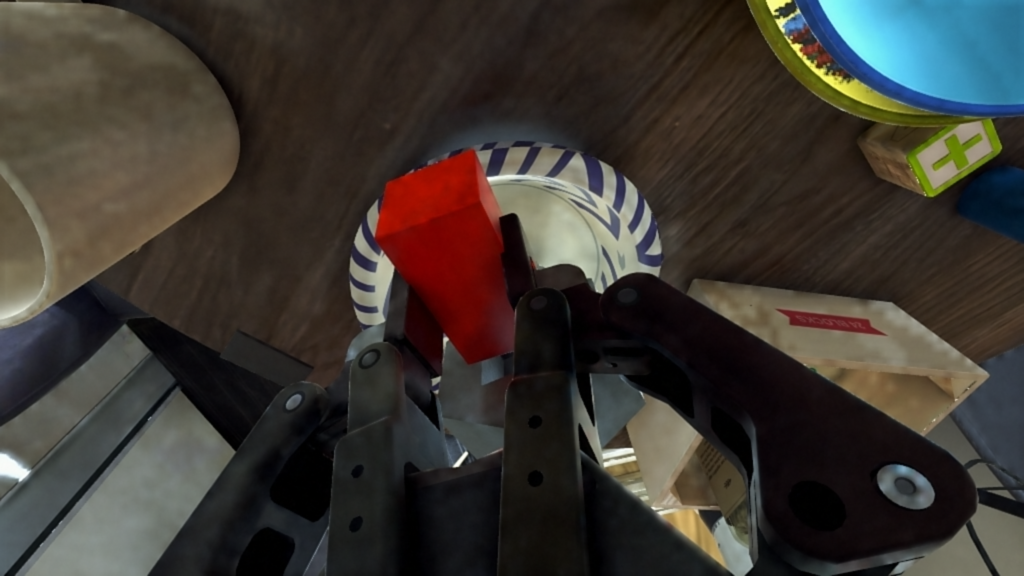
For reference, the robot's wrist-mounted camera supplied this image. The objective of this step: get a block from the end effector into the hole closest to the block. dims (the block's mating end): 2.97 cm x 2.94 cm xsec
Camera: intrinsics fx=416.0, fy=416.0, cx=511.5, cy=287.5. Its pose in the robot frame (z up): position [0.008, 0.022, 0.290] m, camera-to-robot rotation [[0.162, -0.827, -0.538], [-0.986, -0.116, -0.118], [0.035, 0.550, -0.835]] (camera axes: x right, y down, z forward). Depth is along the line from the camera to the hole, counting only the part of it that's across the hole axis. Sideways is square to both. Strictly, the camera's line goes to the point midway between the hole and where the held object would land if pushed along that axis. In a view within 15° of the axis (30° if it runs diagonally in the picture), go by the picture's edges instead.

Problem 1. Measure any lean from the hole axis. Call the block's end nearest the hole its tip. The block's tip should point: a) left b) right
b
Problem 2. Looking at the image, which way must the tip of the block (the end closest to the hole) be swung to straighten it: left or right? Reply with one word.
right
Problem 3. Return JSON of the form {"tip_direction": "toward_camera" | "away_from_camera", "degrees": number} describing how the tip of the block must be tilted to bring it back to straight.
{"tip_direction": "toward_camera", "degrees": 13}
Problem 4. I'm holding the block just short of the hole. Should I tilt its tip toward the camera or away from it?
Toward the camera.
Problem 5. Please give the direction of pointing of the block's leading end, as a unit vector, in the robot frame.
[-0.86, -0.48, -0.18]
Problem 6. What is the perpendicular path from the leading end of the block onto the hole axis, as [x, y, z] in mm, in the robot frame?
[0.4, -0.5, 1.7]
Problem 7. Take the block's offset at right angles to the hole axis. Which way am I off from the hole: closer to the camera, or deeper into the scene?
Deeper into the scene.
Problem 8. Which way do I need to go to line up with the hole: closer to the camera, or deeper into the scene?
Closer to the camera.
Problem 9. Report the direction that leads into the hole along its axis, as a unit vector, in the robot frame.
[-0.79, -0.61, 0.00]
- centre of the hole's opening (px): (516, 342)
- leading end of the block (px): (502, 323)
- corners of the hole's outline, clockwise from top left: (482, 332), (548, 303), (557, 354), (480, 386)
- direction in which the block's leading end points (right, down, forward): [0.33, 0.67, 0.67]
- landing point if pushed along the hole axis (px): (514, 340)
